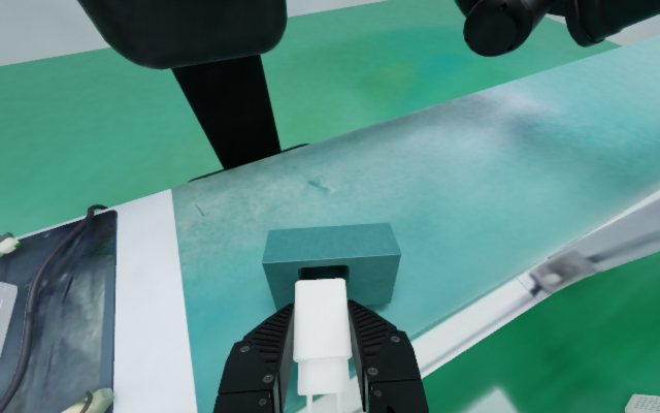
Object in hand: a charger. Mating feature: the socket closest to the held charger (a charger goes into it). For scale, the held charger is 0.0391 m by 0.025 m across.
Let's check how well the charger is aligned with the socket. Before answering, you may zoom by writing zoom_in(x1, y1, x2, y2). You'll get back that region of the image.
zoom_in(200, 213, 400, 413)
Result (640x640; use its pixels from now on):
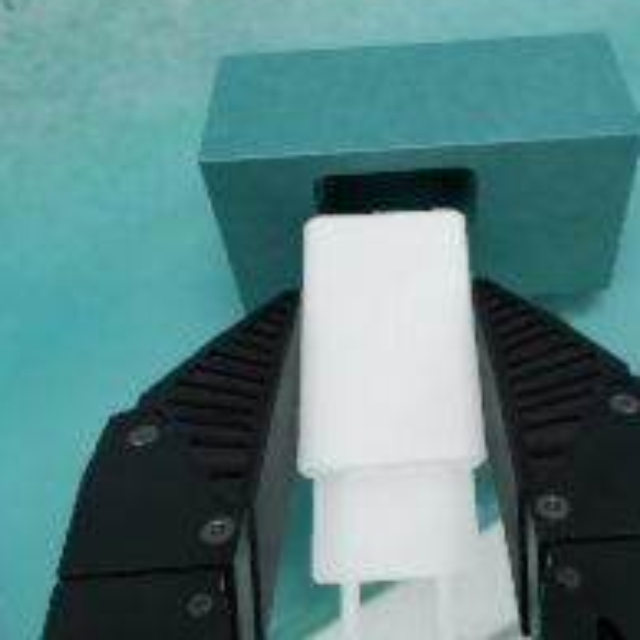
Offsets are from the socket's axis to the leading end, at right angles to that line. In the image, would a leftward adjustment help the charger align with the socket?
No
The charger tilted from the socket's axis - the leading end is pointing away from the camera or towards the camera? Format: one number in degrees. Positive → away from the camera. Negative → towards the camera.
-18.0
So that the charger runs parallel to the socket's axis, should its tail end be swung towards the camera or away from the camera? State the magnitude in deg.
18.0° towards
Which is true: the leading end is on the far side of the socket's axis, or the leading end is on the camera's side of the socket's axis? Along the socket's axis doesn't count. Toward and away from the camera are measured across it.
Far side
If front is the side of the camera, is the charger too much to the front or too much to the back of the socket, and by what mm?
Too much to the back, 2.9 mm.
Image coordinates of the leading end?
[385, 227]
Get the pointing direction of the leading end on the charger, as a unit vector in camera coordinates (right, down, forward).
[-0.06, -0.81, 0.58]
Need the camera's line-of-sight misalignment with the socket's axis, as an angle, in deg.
53.1
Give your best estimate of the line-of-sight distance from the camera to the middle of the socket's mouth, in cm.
20.3 cm
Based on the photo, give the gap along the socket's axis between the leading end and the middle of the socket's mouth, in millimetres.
4.3
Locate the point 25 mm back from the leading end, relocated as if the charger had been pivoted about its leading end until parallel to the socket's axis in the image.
[388, 321]
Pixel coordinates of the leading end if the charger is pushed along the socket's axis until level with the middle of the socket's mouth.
[385, 213]
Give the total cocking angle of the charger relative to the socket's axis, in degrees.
18.0
